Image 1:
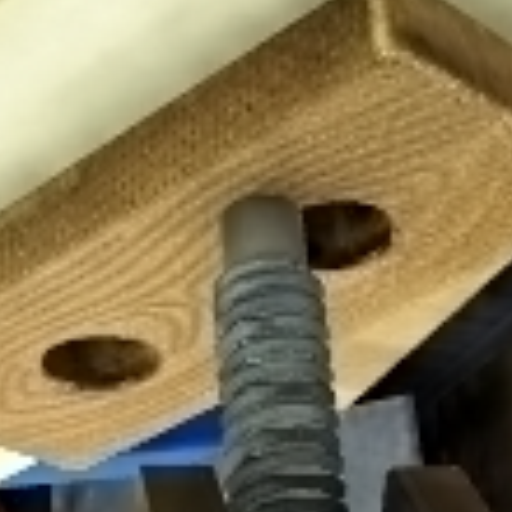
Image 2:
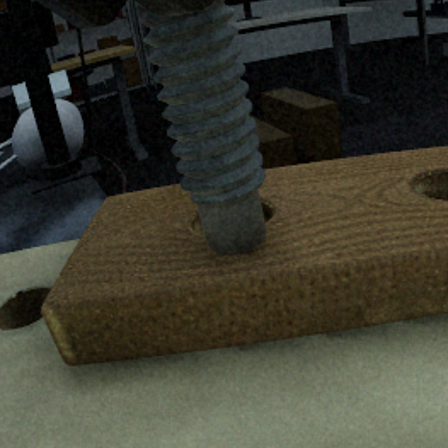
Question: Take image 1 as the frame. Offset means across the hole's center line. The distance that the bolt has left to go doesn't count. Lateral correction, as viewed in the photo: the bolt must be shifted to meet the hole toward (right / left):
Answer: Right
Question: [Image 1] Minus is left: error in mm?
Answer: -7 mm
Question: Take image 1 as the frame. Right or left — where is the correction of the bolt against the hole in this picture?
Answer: Right
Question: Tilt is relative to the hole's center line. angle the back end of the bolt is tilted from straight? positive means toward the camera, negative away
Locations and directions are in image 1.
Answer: +3°
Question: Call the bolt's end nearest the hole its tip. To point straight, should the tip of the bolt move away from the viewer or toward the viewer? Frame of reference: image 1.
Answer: toward
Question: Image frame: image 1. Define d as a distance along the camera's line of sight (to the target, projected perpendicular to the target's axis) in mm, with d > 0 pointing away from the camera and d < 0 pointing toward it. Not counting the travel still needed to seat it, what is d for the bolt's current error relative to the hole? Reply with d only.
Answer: -7
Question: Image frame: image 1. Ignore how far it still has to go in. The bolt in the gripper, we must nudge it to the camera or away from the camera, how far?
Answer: Away from the camera, 7 mm.
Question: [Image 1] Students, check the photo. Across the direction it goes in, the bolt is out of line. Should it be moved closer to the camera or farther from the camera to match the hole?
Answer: Farther
